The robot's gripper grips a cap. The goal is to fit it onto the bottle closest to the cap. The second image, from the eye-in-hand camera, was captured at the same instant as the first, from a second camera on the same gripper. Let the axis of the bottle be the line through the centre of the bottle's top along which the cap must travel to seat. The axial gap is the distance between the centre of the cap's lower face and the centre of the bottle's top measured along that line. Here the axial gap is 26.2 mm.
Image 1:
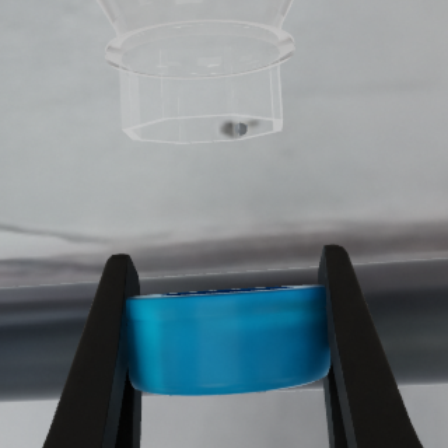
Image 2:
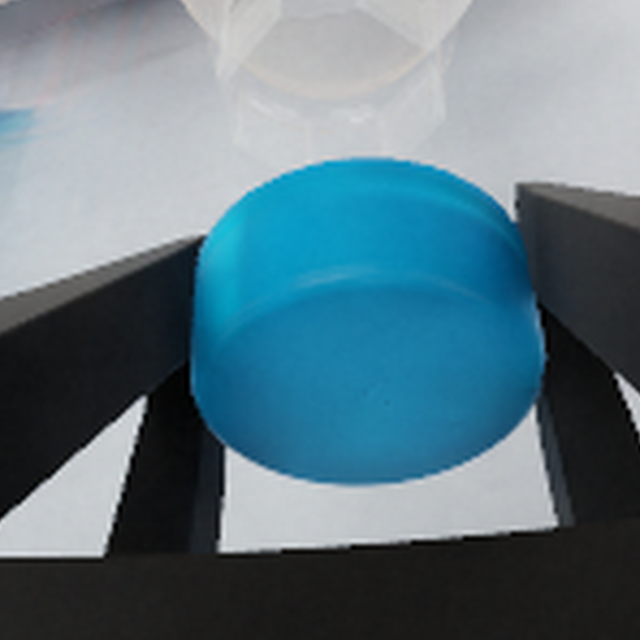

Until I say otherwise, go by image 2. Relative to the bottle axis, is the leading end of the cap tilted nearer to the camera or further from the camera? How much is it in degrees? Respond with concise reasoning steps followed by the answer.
Leading end at x=362, y=282
10 mm back along its center line: x=367, y=362
If it were straight, that would be at x=367, y=362
The difference has a component of 0.7 px nearer to the camera
At about 6.72 px/mm, that's 0.7 / 6.72 = 0.1 mm
Its rear end leans asin(0.1 / 10) = 1° that way, so its leading end points further from the camera
Answer: Further, 1 degree
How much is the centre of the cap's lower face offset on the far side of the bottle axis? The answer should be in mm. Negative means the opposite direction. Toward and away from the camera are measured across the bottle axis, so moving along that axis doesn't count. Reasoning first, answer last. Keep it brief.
Image 2: leading end at x=362, y=282, bottle at x=333, y=96
Image 1: leading end at x=225, y=291, bottle at x=204, y=130
Let g be the gap along the axis, d the offset away from image 2's camera, and s the offset to the right in image 2
s ≈ 2.1 mm
In image 2 it looks 18.1 mm out along the axis: 0.61 g + 0.79 d - 0.01 s = 18.1
In image 1 it looks 26.3 mm out along the axis: 0.99 g + 0.17 d + 0.01 s = 26.3
Solving: g = 26.1 mm, d = 2.8 mm
Answer: 2.8
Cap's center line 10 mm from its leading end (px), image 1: x=229, y=353
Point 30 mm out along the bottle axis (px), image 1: x=215, y=316
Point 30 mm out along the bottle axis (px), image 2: x=341, y=293
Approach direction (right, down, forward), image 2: [-0.07, -0.71, 0.70]
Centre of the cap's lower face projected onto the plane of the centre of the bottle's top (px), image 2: x=352, y=115
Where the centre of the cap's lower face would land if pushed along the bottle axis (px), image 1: x=217, y=132
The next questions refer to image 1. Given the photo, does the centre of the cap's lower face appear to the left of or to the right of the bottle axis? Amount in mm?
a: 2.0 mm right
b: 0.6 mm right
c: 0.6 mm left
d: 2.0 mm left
a
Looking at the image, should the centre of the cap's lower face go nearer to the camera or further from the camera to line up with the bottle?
Nearer
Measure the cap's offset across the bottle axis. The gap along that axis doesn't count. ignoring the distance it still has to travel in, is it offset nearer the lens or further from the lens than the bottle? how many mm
further from the lens, 2.9 mm
